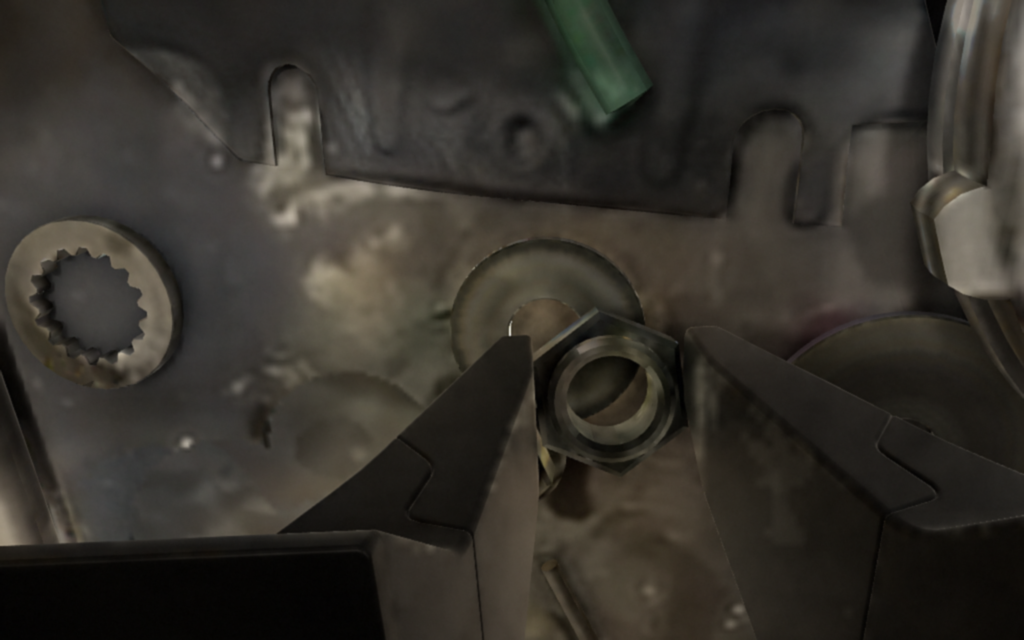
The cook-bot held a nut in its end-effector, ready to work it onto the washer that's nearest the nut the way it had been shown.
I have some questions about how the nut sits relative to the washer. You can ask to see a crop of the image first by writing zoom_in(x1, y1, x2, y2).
zoom_in(340, 10, 930, 600)
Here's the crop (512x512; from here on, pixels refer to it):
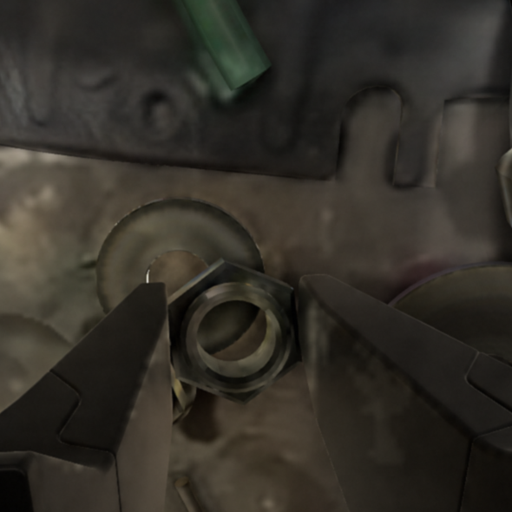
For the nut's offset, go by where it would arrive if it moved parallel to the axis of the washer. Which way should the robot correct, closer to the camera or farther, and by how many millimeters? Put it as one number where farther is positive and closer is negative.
-4 mm
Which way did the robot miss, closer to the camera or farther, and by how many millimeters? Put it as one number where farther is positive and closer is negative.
+4 mm
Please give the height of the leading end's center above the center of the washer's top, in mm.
5 mm
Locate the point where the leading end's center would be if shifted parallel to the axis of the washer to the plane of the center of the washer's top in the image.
(230, 313)
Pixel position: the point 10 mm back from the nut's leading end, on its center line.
(236, 339)
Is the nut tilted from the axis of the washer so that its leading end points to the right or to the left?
left
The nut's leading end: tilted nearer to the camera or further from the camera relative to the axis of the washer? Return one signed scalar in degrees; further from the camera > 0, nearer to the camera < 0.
12
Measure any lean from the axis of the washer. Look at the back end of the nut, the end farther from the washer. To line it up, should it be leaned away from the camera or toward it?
Away
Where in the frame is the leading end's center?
(230, 325)
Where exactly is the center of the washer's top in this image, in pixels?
(178, 282)
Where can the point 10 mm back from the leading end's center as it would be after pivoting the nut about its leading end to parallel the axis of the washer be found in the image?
(229, 351)
